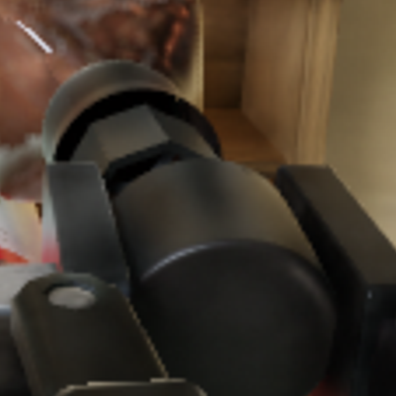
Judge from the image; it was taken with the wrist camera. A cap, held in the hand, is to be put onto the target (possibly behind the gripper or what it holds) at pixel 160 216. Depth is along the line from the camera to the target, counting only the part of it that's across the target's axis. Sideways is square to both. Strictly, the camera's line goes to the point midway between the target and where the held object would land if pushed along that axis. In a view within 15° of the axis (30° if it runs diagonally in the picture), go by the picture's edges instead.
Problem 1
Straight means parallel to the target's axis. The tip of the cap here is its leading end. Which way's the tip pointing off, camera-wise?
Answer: Toward the camera.
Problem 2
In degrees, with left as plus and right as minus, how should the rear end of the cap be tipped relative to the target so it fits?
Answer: -7°
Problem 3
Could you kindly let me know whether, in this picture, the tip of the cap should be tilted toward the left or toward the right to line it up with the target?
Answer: The tip should be tilted toward the left.
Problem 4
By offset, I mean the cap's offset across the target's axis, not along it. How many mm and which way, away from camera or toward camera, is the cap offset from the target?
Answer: 1.9 mm away from the camera.
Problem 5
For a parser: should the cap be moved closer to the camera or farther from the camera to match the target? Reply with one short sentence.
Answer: It should be moved closer to the camera.
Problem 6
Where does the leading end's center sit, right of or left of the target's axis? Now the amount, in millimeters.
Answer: 1.8 mm right
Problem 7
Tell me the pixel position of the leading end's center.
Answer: (194, 246)
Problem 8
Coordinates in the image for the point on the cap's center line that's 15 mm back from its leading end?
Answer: (217, 315)
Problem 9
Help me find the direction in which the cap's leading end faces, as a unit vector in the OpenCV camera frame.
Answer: [0.00, -0.43, 0.90]
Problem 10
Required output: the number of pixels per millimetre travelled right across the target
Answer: 7.4
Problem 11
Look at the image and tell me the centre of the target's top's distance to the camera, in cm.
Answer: 17.0 cm
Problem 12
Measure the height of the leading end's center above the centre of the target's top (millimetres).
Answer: 8.7
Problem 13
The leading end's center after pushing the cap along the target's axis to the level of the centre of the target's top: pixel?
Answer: (178, 220)
